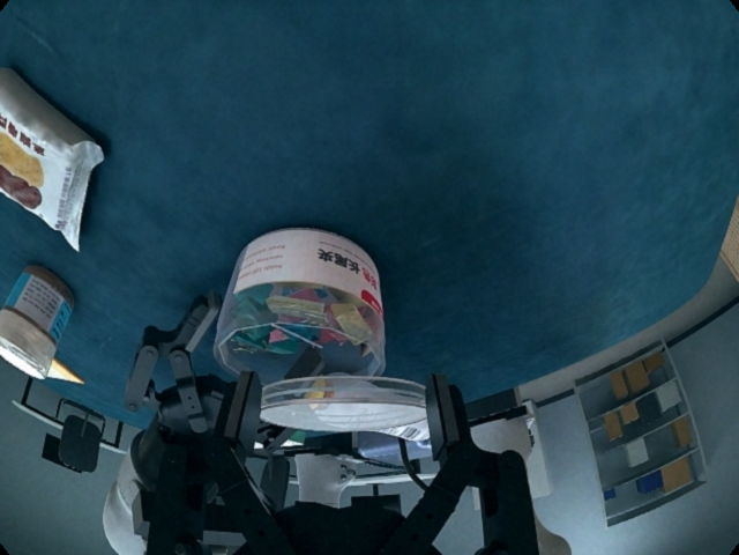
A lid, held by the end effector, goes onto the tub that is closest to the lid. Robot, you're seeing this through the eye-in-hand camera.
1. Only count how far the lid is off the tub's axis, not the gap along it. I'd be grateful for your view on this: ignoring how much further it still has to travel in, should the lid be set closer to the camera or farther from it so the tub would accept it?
closer
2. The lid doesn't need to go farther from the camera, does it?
No, it doesn't.
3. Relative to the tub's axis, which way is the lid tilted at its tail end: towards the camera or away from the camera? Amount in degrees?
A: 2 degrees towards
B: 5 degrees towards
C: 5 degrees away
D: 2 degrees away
C
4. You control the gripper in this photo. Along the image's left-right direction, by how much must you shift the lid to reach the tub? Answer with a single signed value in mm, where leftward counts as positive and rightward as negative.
+26.4 mm
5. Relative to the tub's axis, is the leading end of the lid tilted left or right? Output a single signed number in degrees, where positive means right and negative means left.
-1
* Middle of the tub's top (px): [298, 365]
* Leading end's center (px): [344, 400]
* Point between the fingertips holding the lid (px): [342, 377]
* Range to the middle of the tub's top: 17.8 cm
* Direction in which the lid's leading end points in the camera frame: [-0.04, -0.81, 0.58]
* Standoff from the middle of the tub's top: 15.0 mm
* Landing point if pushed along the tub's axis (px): [344, 377]
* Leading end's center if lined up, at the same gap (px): [297, 390]
